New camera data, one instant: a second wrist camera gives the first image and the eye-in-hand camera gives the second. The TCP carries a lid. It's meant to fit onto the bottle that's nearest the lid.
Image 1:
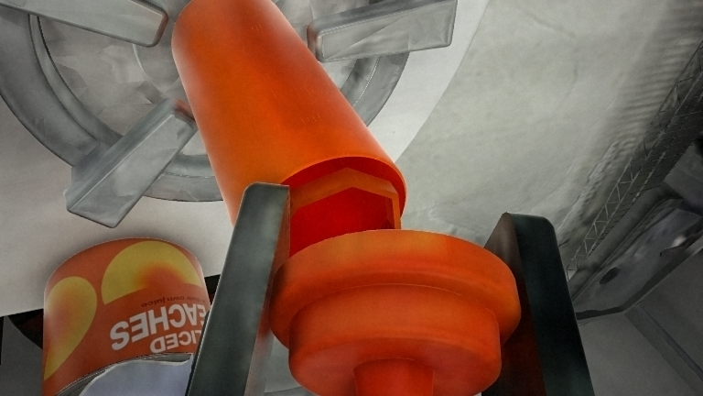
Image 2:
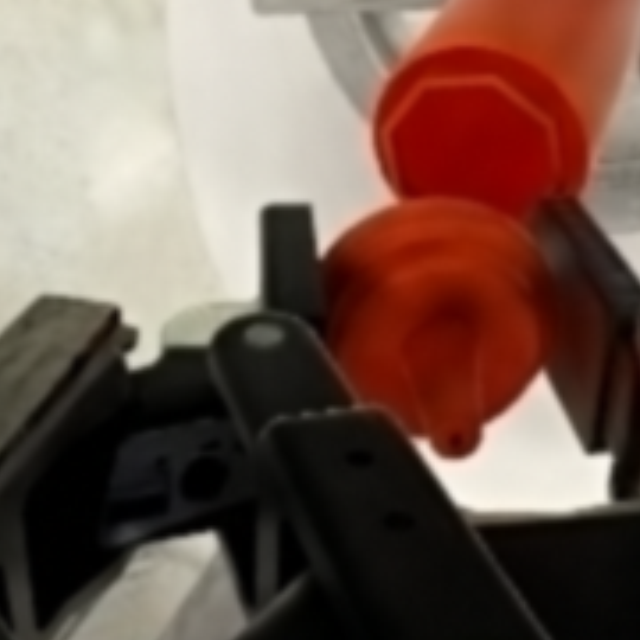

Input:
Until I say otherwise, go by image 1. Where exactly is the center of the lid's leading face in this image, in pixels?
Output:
(391, 295)
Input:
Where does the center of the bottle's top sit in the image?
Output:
(336, 239)
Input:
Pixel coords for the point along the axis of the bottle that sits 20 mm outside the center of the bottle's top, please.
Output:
(379, 324)
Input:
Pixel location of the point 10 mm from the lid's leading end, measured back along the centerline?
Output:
(391, 362)
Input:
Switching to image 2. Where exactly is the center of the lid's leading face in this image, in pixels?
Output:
(428, 310)
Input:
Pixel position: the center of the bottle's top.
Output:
(471, 161)
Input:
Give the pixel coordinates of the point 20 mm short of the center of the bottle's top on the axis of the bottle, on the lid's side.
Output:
(434, 229)
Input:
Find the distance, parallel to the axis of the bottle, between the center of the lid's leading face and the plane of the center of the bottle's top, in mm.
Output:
22.5 mm
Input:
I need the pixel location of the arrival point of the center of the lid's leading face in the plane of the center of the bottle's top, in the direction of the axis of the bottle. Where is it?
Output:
(470, 228)
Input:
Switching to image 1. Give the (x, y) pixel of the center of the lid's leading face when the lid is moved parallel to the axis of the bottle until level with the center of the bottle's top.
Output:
(336, 195)
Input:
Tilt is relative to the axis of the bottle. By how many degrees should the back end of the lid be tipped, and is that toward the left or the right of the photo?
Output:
26°, toward the right.
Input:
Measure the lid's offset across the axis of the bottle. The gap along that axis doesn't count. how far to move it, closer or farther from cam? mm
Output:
farther, 11.3 mm
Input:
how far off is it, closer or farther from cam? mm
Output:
closer, 11.3 mm
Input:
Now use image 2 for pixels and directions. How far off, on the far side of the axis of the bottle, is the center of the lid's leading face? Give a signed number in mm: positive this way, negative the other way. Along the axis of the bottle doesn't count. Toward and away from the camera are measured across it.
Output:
11.0
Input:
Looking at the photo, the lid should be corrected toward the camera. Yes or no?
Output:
Yes
